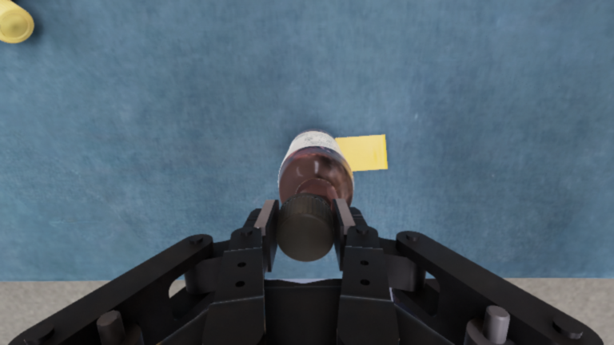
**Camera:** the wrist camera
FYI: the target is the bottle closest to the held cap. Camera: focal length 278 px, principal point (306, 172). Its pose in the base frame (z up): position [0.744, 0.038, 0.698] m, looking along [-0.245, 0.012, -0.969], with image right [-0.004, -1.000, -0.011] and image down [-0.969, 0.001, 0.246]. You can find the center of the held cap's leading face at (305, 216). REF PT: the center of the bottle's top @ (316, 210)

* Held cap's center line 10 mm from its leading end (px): (305, 227)
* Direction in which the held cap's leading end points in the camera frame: [0.01, -0.42, 0.91]
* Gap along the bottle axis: 19.2 mm
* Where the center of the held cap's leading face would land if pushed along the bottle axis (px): (306, 204)
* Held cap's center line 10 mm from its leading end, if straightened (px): (305, 224)
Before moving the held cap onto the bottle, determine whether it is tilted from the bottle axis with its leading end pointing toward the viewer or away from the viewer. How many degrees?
11 deg toward
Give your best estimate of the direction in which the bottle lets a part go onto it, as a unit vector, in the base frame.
[0.00, 0.00, -1.00]
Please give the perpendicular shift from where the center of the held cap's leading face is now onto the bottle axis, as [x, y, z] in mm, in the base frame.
[-3.9, -6.4, 0.0]
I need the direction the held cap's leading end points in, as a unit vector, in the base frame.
[0.18, 0.00, -0.98]
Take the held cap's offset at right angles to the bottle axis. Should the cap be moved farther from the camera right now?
Yes
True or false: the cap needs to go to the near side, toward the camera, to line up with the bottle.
False
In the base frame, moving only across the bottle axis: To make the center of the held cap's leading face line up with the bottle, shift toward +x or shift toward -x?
-x
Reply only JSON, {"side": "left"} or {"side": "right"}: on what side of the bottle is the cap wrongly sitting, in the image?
{"side": "left"}
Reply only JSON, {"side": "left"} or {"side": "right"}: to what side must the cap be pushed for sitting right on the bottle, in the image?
{"side": "right"}
